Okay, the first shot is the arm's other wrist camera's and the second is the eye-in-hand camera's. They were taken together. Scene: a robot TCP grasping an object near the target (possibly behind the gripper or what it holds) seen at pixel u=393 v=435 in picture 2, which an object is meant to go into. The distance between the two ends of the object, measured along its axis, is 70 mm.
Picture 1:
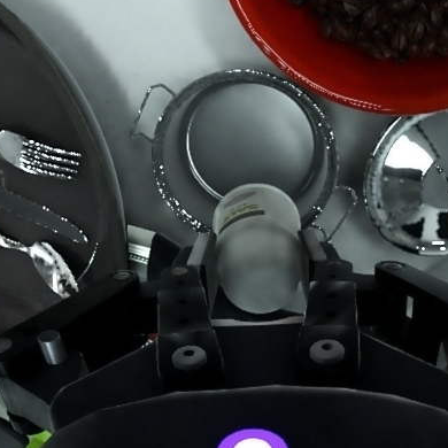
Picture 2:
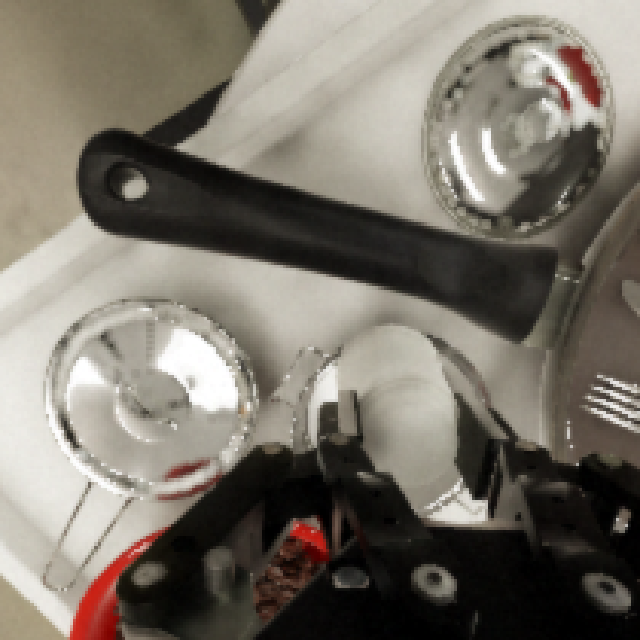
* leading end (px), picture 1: (256,225)
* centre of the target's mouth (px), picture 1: (241,165)
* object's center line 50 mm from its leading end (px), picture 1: (259,263)
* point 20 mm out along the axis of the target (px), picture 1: (235,180)
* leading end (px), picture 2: (387,374)
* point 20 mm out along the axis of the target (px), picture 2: (406,449)
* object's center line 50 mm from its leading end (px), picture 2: (403,425)
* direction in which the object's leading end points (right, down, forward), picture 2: [0.07, -0.43, 0.90]
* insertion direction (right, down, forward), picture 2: [-0.07, -0.27, 0.96]
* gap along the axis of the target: 7 mm
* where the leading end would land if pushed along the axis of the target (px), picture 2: (383,372)
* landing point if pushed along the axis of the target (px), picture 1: (257,219)

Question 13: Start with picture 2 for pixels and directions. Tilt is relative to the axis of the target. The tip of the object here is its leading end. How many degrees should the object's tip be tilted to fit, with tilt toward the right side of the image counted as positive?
-8°

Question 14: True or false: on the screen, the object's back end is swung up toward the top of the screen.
False

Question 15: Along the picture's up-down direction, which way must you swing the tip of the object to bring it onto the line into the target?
Downward

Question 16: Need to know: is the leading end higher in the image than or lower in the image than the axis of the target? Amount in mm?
higher, 31 mm

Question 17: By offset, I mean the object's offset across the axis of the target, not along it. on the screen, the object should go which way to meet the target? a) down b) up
a

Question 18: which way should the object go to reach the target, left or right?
right

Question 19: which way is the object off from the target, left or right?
left
